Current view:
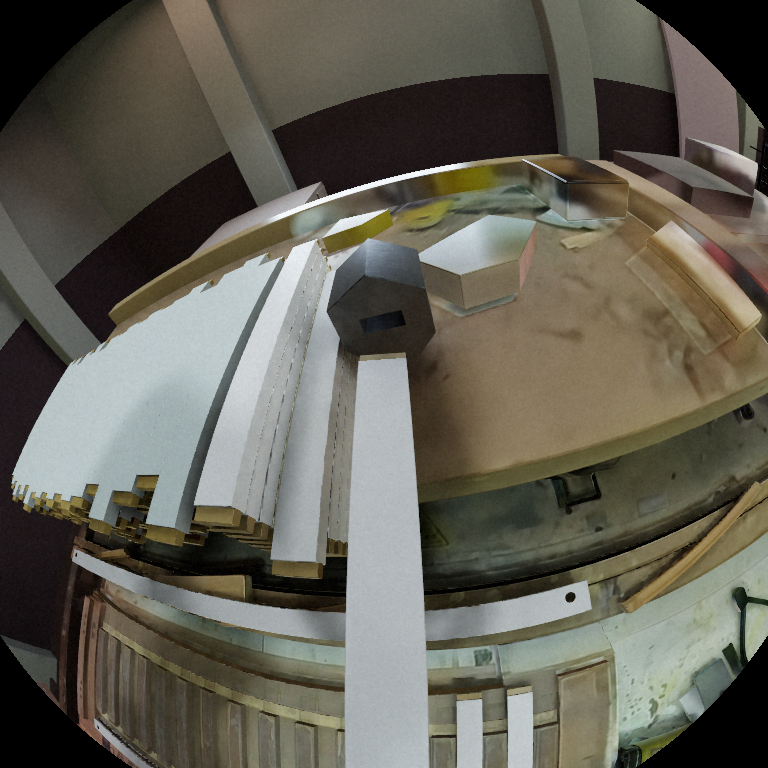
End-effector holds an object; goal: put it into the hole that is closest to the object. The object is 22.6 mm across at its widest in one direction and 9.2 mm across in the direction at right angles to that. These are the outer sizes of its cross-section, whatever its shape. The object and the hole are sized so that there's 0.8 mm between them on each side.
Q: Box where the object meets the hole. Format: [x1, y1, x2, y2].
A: [290, 270, 580, 560]
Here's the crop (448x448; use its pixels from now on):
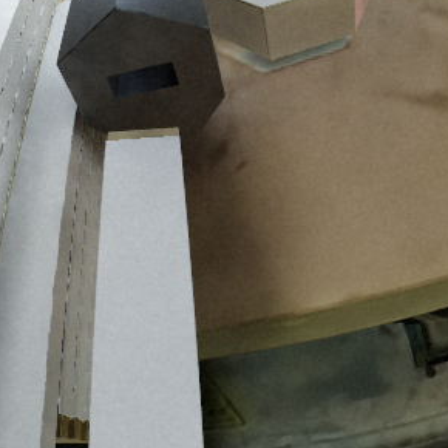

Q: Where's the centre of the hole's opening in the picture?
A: (143, 80)

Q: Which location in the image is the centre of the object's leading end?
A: (143, 134)

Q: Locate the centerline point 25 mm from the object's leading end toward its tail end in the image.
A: (144, 192)

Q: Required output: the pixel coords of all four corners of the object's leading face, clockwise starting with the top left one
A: (107, 131), (178, 126), (179, 138), (109, 142)

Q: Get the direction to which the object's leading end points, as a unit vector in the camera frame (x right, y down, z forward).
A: [-0.01, -0.72, 0.70]

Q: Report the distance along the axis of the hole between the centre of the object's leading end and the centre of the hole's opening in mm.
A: 27.6 mm

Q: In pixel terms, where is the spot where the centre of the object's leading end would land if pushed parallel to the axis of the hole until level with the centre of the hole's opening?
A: (143, 81)

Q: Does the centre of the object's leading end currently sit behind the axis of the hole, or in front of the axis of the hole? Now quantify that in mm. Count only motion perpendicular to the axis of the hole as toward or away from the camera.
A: Behind, 0.2 mm

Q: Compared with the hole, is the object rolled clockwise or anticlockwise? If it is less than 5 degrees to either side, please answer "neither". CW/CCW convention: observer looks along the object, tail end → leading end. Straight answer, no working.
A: Clockwise

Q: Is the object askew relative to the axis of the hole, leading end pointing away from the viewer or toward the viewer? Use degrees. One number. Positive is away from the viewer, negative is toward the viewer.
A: 3

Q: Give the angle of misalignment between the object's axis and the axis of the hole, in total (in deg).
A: 3 degrees
